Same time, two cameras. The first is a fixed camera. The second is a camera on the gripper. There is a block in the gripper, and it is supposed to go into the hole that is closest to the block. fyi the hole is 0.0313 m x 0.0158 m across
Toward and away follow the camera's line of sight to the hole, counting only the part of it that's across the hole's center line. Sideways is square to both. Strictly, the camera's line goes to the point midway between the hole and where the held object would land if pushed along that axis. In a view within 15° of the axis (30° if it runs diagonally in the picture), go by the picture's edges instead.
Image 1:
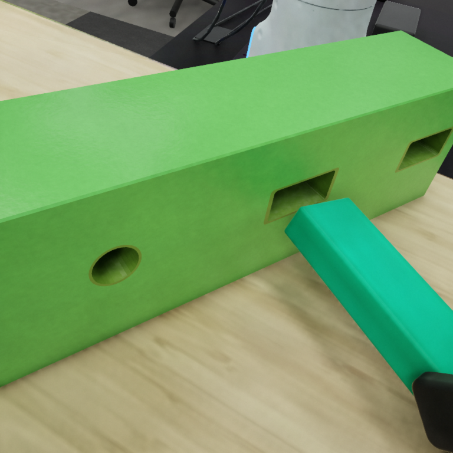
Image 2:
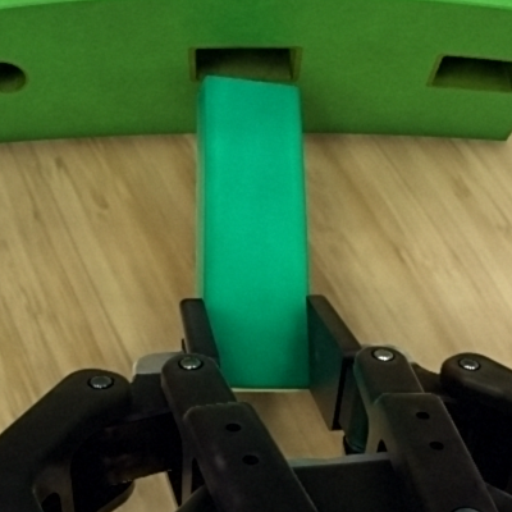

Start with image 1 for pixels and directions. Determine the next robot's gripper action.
Tilt the block's tail end 6 degrees up in the image and 5 degrees closer to the camera, pivoting on its leading end. Twist it 13 degrees counterclockwise, as seen from its tail end. Shift the block 1.1 mm up in the image and 1.6 mm closer to the camera. Then push it straight in.
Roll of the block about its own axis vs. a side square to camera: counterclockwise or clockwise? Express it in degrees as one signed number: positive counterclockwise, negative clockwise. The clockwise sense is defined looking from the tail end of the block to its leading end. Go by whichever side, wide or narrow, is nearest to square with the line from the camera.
+35
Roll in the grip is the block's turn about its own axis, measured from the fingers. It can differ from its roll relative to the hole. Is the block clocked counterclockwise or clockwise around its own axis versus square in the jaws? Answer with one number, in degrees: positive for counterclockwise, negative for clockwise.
-6
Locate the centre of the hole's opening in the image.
(301,195)
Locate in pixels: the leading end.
(316,213)
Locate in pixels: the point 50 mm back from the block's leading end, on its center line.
(406,318)
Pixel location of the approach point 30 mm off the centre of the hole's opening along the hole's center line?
(355,245)
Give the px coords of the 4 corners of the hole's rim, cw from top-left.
(275,191), (335,169), (325,199), (267,222)
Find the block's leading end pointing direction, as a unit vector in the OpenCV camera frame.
[-0.52, -0.72, 0.45]
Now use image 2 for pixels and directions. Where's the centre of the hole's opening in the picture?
(245,64)
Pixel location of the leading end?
(247,90)
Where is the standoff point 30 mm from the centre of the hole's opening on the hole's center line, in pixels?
(249,143)
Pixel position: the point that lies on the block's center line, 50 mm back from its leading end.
(251,245)
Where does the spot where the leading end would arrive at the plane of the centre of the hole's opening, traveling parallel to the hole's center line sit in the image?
(246,68)
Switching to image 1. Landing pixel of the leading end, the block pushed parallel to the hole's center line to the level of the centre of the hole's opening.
(301,199)
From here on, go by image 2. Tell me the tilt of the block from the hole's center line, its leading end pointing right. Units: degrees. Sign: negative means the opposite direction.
+1
